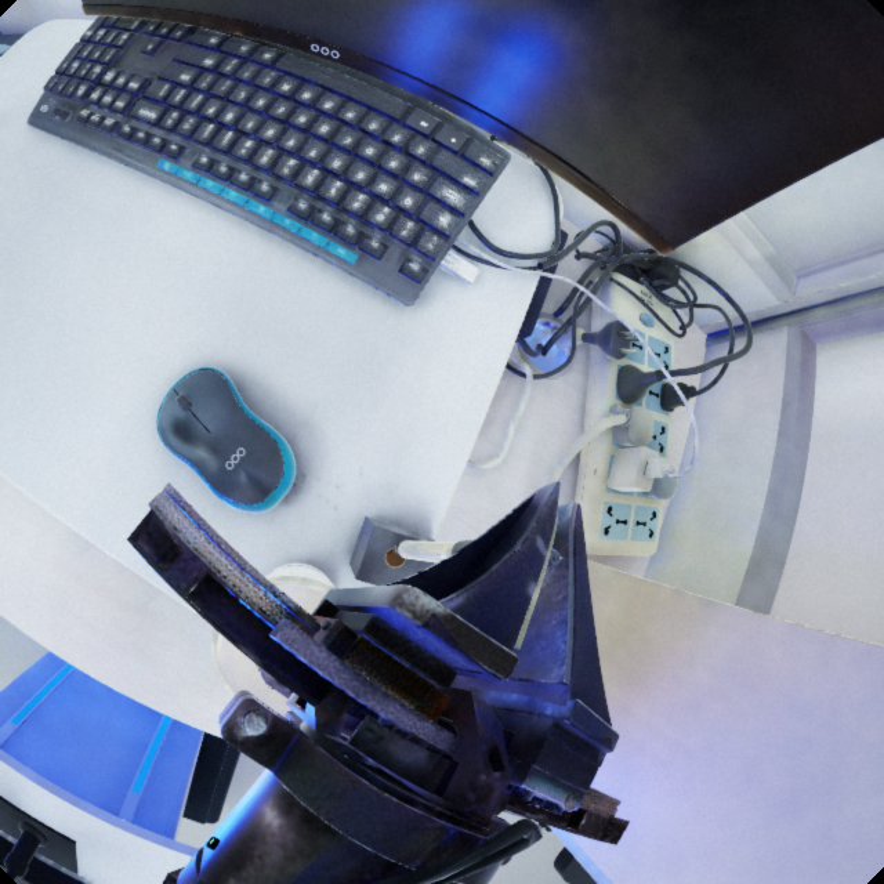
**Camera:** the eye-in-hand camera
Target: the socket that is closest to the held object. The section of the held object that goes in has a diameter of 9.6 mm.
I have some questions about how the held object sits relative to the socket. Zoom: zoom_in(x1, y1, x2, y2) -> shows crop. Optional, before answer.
zoom_in(320, 470, 460, 610)
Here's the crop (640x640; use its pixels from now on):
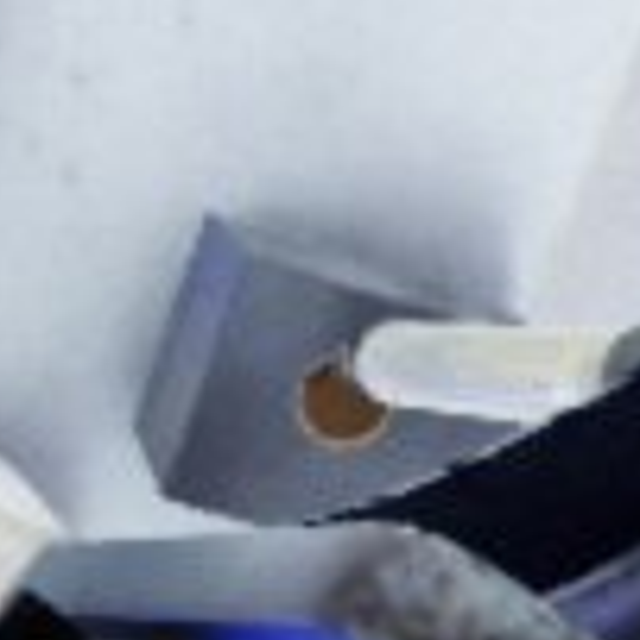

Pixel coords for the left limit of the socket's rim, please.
[299, 403]

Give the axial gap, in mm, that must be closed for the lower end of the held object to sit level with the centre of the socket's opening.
Can't tell exactly at this size: roughly 0 to 6 mm. A closer look would settle it.

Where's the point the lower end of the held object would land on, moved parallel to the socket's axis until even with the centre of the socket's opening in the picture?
[361, 357]

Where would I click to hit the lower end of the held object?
[365, 360]

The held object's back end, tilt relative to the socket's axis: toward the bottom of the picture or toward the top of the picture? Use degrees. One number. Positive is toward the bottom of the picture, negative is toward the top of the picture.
-10

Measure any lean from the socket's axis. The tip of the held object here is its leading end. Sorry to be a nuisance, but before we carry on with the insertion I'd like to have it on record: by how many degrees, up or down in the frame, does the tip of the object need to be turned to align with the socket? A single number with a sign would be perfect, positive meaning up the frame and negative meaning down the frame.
+10°

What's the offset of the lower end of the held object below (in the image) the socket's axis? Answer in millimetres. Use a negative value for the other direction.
-5.5

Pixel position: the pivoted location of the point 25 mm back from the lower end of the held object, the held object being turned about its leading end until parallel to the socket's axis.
[413, 406]

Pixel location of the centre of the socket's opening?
[344, 400]

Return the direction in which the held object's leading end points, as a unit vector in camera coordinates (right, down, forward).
[-0.41, 0.21, 0.89]

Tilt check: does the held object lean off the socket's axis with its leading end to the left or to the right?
left

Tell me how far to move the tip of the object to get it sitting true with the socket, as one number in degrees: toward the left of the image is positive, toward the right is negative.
-7°

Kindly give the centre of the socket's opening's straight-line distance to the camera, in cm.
24.3 cm
